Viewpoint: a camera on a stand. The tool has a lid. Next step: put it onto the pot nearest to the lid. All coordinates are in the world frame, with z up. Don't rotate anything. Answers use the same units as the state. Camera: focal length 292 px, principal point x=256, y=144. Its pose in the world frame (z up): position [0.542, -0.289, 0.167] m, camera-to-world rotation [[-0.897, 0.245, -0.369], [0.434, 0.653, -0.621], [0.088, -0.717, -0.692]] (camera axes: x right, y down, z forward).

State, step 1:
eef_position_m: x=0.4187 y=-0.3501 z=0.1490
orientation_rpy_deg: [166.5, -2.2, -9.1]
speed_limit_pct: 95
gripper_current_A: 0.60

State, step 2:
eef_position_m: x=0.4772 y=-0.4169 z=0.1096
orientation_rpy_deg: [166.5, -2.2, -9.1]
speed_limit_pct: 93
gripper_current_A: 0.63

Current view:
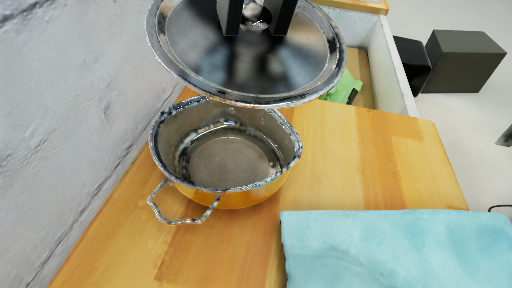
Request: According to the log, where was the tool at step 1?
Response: x=0.4187 y=-0.3501 z=0.1490
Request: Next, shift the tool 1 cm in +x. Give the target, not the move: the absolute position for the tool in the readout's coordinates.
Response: x=0.4872 y=-0.4169 z=0.1096
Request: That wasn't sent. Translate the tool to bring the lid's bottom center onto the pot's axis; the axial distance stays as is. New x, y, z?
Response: x=0.4840 y=-0.4268 z=0.1096
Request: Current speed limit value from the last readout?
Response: 93%
